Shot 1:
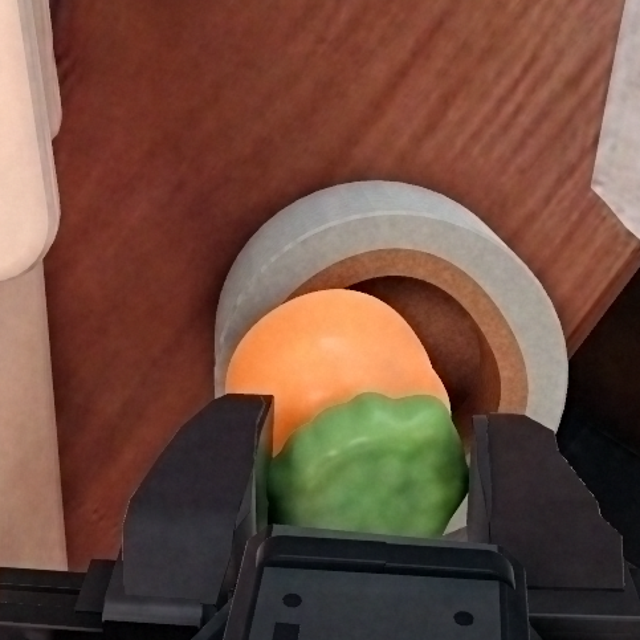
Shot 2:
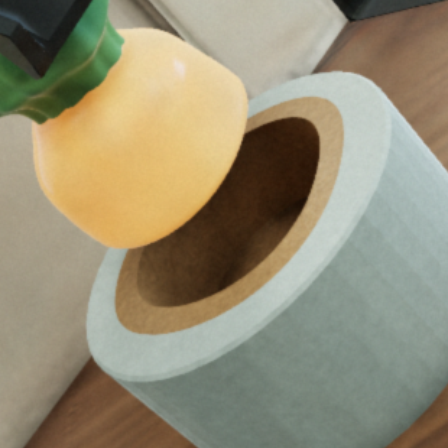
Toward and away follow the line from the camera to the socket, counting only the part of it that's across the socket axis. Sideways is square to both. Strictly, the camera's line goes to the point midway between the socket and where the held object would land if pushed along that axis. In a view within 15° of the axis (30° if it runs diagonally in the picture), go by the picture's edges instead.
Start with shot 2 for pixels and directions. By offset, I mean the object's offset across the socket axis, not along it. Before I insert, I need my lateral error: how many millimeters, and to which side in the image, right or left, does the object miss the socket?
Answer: 1.0 mm, left

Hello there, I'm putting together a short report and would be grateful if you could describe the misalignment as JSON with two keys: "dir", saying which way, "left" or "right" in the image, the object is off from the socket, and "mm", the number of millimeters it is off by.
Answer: {"dir": "left", "mm": 1.0}

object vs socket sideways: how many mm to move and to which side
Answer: 1.0 mm, right

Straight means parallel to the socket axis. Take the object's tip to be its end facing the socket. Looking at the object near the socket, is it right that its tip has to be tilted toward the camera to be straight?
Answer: Yes

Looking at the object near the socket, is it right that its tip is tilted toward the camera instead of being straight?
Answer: No

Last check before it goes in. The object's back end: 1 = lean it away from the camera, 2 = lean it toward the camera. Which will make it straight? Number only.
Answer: 1

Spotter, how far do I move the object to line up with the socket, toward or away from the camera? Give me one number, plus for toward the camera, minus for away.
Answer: +12.3 mm

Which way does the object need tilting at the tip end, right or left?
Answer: Left

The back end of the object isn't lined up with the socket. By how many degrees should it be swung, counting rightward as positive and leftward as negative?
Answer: +4.9°
